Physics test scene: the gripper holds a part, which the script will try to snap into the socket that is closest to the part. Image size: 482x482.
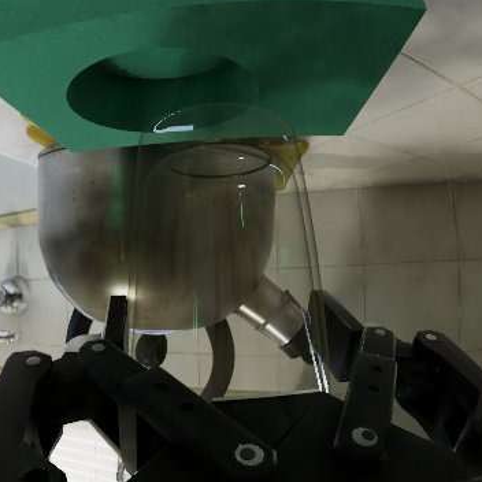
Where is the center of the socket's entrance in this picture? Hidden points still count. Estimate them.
(162,98)
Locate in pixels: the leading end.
(216,133)
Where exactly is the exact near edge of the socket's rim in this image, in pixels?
(151,48)
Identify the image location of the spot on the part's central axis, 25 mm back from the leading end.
(220,191)
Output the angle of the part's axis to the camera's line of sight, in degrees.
67°
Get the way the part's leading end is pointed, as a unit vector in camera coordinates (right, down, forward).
[-0.02, -1.00, 0.06]
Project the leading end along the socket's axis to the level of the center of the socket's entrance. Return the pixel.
(215,116)
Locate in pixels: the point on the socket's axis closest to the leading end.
(163,117)
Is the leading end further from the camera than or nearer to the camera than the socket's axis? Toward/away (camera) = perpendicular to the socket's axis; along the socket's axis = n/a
Further
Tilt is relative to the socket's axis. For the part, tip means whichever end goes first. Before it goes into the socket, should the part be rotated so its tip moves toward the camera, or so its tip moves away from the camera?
It should be rotated so its tip moves toward the camera.
